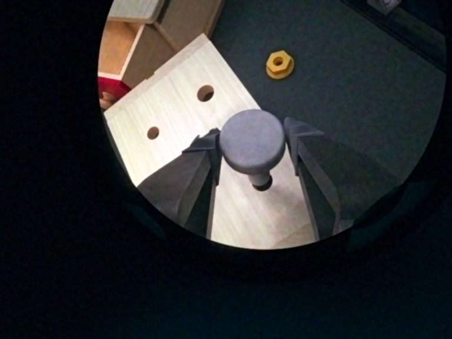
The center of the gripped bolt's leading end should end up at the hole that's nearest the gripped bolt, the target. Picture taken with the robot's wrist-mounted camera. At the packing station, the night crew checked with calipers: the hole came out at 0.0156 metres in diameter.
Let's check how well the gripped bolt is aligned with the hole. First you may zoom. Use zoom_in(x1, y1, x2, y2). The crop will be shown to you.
zoom_in(210, 110, 310, 210)
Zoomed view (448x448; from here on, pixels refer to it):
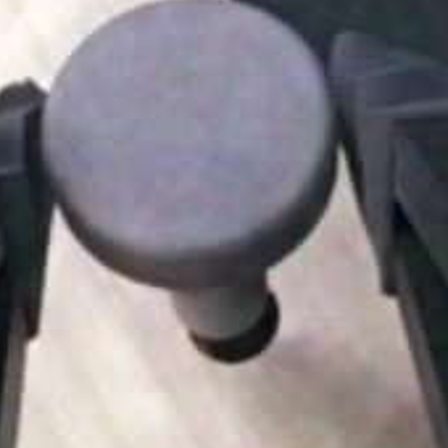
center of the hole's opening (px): (232, 316)
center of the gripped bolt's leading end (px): (219, 294)
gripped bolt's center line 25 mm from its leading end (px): (206, 226)
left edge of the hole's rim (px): (186, 320)
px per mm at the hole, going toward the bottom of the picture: 5.9
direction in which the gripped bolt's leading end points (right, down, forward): [0.17, 0.38, 0.91]
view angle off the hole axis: 19°
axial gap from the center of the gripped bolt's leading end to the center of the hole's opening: 19.1 mm
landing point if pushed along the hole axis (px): (248, 322)
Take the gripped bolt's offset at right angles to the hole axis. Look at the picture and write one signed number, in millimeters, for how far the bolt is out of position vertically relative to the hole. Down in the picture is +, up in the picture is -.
+1.1 mm
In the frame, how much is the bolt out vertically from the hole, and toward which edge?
1.1 mm, toward the bottom edge
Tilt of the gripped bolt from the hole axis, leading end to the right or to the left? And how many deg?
left, 11°
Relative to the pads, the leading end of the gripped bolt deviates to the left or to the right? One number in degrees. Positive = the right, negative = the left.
2
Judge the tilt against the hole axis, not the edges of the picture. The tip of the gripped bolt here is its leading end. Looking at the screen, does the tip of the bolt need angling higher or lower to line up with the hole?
Higher
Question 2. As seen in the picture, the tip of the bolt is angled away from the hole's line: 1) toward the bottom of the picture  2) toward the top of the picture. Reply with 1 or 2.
1
